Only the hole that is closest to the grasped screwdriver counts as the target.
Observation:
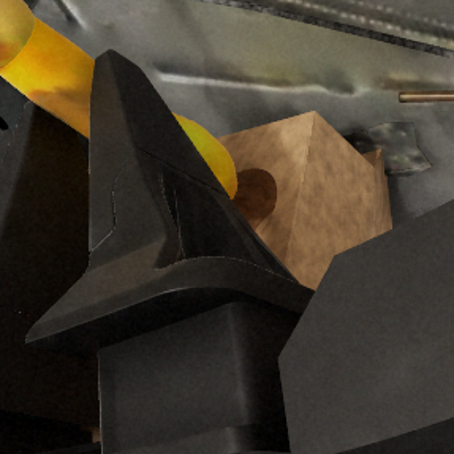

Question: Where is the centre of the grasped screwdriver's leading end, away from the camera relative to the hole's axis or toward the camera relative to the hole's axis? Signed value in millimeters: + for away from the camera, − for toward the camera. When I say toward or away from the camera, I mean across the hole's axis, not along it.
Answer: 6.8
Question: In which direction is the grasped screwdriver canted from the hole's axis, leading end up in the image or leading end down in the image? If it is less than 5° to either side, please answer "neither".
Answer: neither
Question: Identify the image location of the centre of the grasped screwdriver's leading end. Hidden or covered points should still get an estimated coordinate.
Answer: (219, 194)
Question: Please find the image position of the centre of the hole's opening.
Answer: (238, 208)
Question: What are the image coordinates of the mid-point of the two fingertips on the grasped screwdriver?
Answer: (81, 88)
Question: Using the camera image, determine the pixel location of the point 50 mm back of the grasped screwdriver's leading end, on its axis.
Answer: (74, 82)
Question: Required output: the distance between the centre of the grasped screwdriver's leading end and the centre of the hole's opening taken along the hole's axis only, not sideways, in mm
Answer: 2.0 mm
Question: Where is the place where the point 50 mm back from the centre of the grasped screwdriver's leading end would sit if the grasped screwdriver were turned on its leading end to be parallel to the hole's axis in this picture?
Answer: (72, 85)
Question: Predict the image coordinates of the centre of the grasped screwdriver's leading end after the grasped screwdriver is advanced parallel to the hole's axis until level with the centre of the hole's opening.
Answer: (224, 198)
